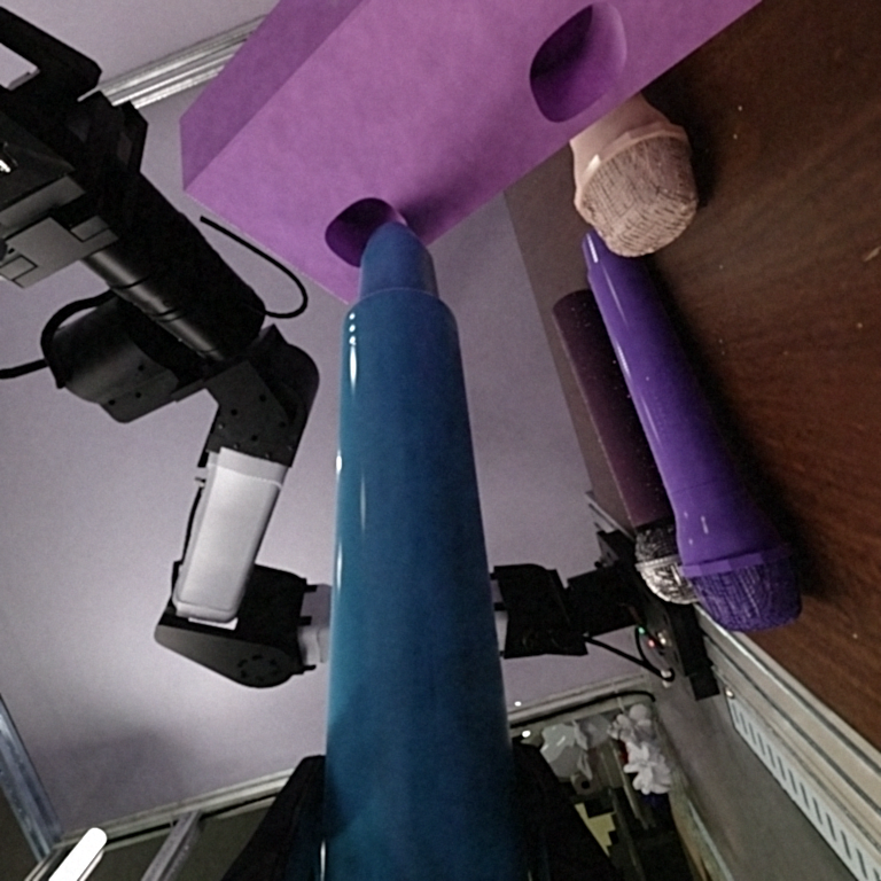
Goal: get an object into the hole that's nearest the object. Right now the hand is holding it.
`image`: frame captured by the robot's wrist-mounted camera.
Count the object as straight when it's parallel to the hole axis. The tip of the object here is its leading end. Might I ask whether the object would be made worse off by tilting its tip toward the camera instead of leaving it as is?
No

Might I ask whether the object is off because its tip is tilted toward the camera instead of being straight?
No

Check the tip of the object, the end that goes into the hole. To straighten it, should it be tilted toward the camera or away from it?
Toward the camera

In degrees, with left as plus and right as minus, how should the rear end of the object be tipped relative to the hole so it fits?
-10°

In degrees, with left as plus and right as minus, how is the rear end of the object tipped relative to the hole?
+10°

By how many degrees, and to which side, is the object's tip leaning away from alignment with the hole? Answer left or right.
10 degrees, right

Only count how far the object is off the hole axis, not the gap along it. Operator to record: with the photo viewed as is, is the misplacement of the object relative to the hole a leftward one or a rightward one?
Rightward

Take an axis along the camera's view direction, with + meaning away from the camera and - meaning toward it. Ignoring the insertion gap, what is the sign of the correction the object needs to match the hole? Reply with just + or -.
-

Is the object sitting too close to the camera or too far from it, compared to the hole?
Too far
